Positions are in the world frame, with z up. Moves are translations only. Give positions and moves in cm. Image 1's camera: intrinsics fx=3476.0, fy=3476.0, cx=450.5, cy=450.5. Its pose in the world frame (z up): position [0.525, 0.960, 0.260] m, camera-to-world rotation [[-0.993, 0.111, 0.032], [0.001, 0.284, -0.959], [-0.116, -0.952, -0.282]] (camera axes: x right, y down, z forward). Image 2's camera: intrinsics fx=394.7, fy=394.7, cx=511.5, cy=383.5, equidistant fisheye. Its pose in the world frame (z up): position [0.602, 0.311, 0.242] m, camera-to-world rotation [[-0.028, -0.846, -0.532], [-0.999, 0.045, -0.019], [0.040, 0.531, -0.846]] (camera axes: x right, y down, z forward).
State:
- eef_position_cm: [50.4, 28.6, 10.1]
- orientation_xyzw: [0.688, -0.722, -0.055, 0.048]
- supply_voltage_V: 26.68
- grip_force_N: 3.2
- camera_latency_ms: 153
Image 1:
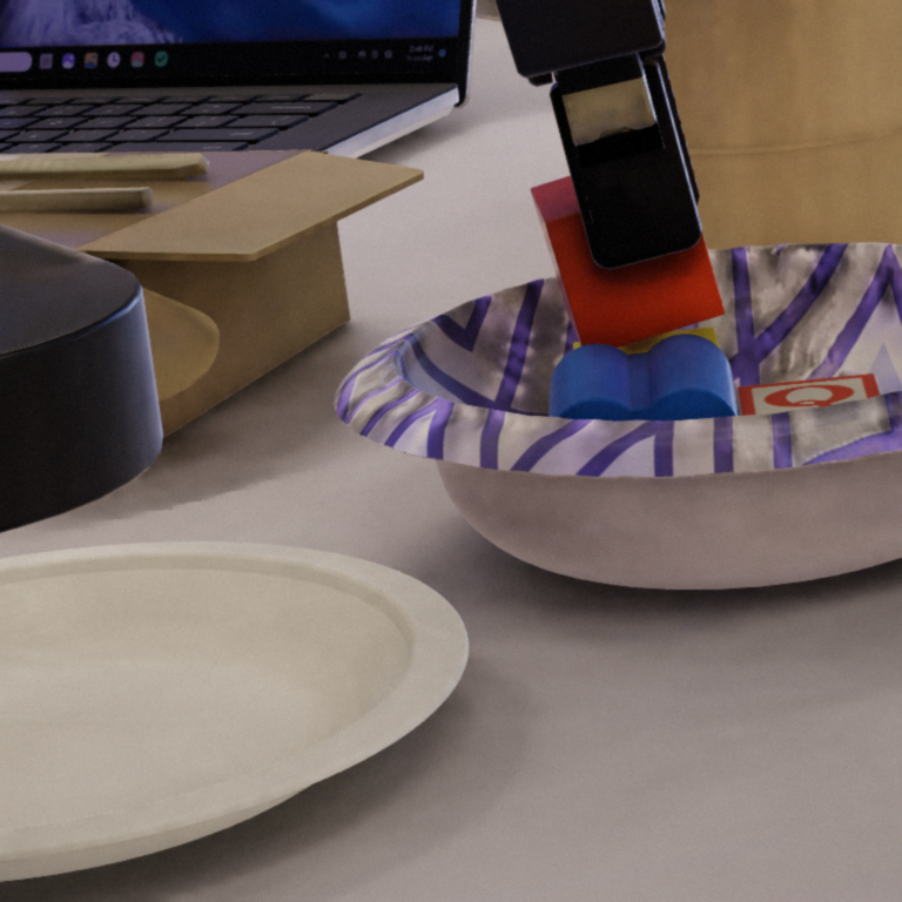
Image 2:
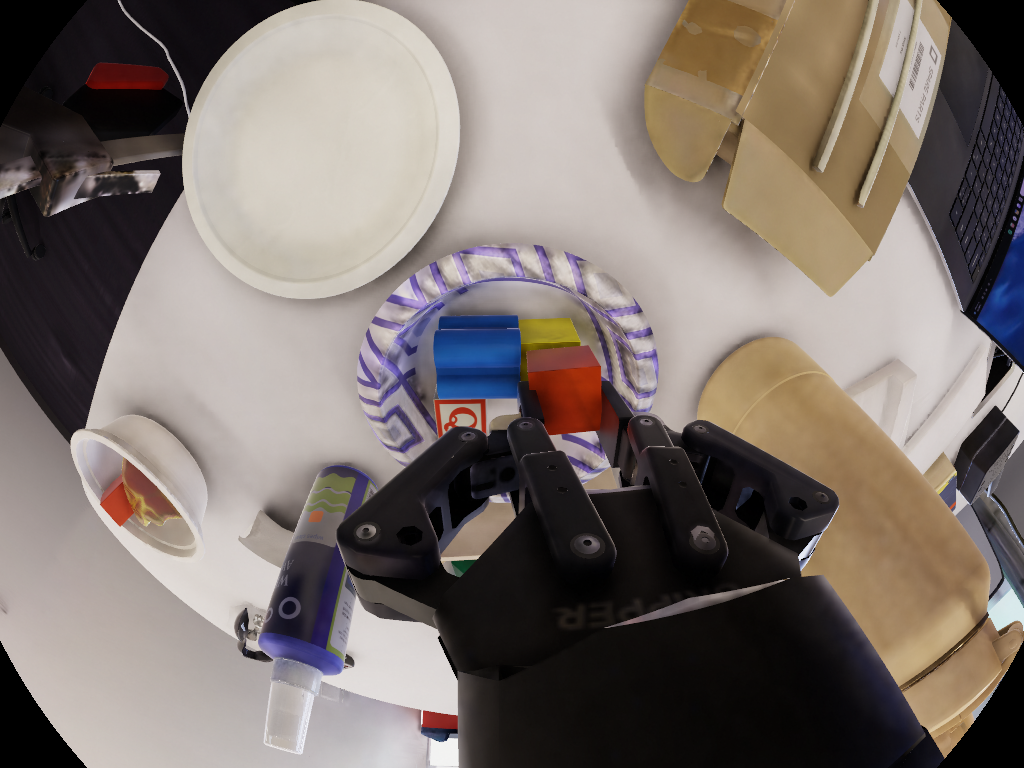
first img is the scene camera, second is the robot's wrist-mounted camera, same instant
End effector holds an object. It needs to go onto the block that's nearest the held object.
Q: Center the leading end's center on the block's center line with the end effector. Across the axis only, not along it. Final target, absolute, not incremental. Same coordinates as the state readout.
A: [50.5, 29.0, 10.1]
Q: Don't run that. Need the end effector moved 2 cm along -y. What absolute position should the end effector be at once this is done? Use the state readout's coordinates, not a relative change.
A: [50.4, 26.6, 10.1]
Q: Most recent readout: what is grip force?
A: 3.2 N
